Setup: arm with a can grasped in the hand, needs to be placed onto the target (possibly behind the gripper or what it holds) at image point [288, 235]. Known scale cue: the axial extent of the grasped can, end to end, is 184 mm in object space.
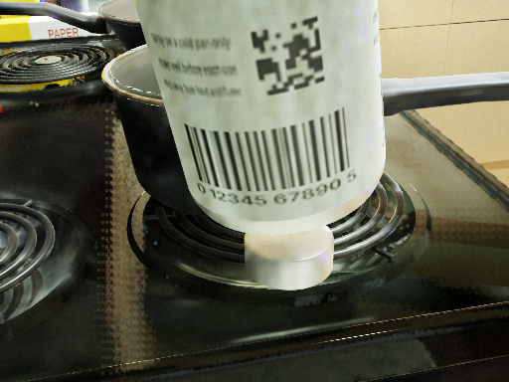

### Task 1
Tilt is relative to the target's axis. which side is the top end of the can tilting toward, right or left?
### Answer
left
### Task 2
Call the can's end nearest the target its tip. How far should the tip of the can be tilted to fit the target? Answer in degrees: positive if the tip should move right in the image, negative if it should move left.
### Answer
-8°
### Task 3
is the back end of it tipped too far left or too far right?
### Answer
left
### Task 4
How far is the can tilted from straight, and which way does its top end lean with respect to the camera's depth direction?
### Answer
6 degrees, top end toward the camera
